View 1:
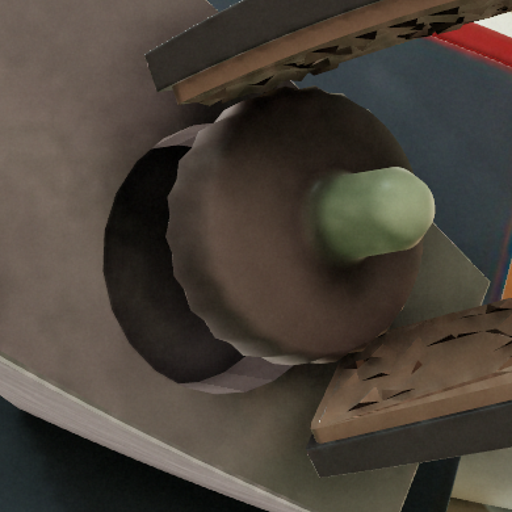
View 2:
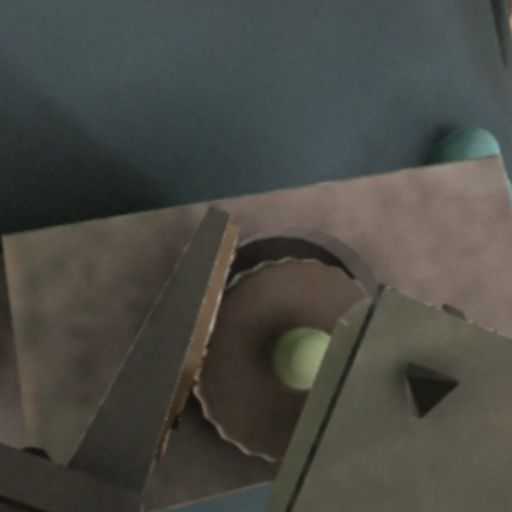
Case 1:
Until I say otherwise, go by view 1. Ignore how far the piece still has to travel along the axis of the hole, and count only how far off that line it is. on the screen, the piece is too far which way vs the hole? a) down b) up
b
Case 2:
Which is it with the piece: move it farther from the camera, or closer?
Move it closer to the camera, 6.1 mm.
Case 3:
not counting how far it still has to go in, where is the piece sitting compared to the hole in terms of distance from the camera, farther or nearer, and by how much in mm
farther, 6.1 mm
